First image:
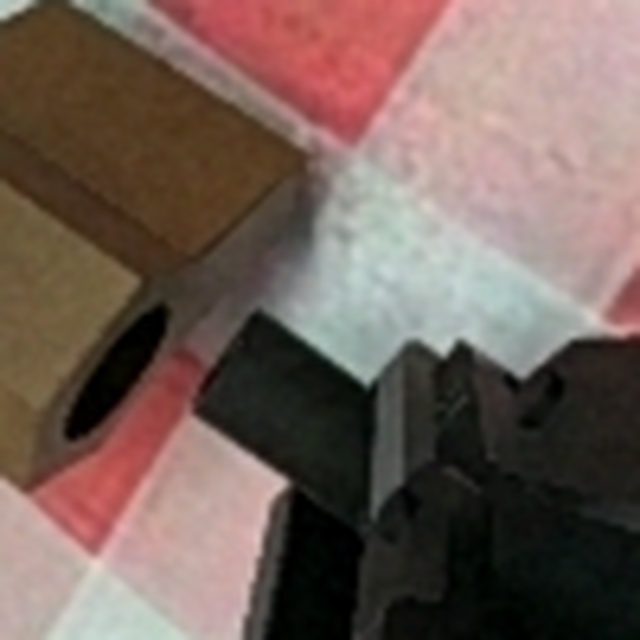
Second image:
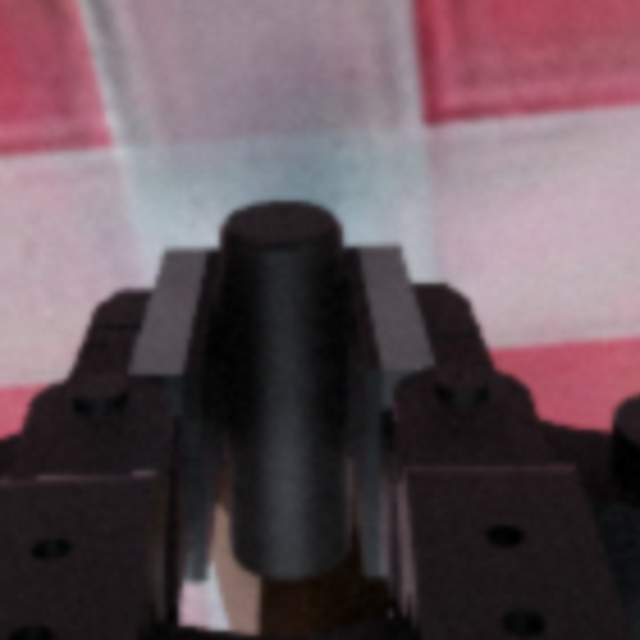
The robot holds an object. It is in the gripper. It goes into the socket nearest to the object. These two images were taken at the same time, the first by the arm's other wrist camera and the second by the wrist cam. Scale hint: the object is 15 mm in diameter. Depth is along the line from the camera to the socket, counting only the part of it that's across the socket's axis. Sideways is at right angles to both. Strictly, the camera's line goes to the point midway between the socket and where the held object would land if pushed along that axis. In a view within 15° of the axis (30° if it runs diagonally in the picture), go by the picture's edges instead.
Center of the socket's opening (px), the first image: (119, 373)
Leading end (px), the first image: (223, 358)
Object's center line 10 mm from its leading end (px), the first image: (292, 407)
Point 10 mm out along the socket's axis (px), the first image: (183, 420)
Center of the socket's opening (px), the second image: (380, 586)
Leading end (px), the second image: (290, 542)
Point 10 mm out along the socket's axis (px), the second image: (371, 534)
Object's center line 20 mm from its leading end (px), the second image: (286, 398)
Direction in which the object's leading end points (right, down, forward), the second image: [0.01, 0.94, 0.34]
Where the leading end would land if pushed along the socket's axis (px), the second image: (302, 597)
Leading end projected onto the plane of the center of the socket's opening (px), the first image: (152, 308)
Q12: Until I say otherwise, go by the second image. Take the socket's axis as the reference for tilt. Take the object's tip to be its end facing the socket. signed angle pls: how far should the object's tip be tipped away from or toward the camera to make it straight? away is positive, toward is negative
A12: +14°
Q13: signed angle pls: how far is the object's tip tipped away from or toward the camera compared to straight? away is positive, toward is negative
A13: -14°
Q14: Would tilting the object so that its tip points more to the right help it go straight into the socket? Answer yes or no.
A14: yes
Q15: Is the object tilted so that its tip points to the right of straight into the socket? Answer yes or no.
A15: no
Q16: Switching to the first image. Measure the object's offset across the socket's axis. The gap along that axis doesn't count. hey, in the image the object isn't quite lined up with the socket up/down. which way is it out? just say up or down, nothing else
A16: up
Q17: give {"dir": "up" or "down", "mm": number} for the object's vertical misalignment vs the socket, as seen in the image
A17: {"dir": "up", "mm": 9}
